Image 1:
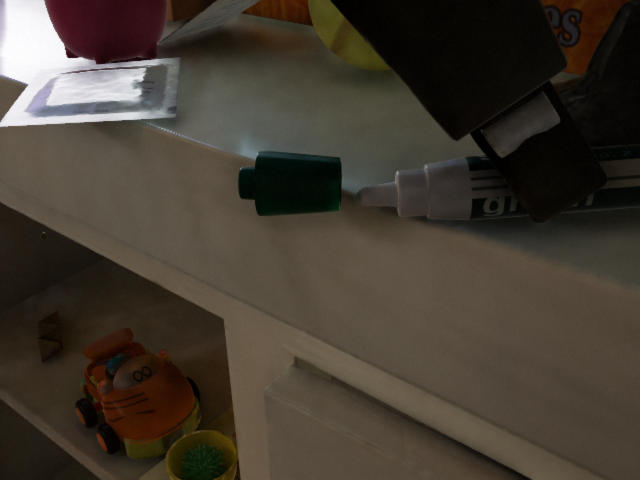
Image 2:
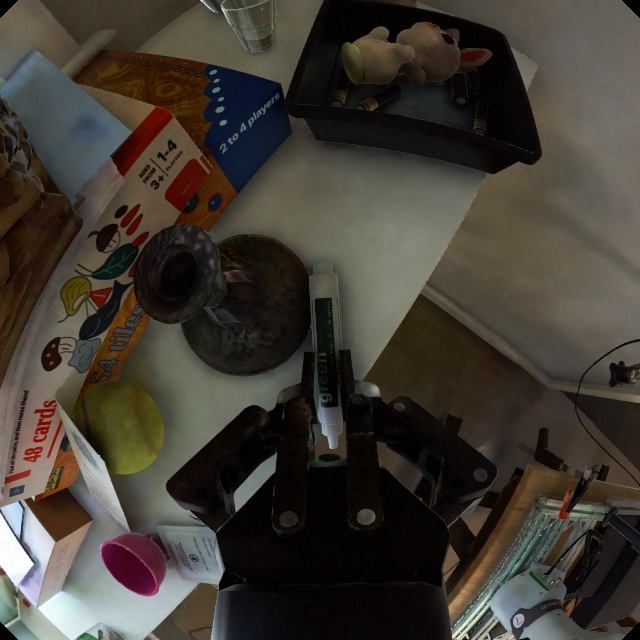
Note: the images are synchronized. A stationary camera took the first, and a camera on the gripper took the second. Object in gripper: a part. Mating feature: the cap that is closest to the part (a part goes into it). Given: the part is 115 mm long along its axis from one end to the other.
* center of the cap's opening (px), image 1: (340, 184)
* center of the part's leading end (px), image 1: (354, 197)
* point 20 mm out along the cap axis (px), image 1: (412, 185)
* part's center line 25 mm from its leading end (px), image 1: (444, 190)
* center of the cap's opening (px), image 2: (329, 457)
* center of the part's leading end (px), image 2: (333, 450)
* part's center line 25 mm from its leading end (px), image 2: (331, 413)
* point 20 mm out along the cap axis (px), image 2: (329, 427)
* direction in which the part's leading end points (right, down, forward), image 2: [0.06, 1.00, -0.02]
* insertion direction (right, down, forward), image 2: [-0.01, 1.00, -0.08]
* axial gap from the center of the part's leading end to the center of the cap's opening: 4 mm
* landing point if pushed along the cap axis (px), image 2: (333, 456)
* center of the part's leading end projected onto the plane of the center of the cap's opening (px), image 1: (340, 197)

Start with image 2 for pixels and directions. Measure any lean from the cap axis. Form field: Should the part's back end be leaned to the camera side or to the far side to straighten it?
The back end should be leaned 4° to the far side.

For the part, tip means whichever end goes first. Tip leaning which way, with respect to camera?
Away from the camera.

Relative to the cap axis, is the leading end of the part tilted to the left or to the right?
right

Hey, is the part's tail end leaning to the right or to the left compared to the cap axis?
left

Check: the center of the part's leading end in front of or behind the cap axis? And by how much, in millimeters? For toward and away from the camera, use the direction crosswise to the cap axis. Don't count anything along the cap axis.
3 mm behind

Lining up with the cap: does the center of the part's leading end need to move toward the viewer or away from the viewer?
toward

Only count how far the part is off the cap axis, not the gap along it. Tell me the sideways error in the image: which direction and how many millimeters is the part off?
Right, 3 mm

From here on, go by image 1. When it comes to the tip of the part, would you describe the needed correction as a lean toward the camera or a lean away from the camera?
Away

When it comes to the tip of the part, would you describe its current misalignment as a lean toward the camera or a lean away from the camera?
Toward

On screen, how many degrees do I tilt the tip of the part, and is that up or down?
5°, up

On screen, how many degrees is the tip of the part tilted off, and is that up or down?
5°, down
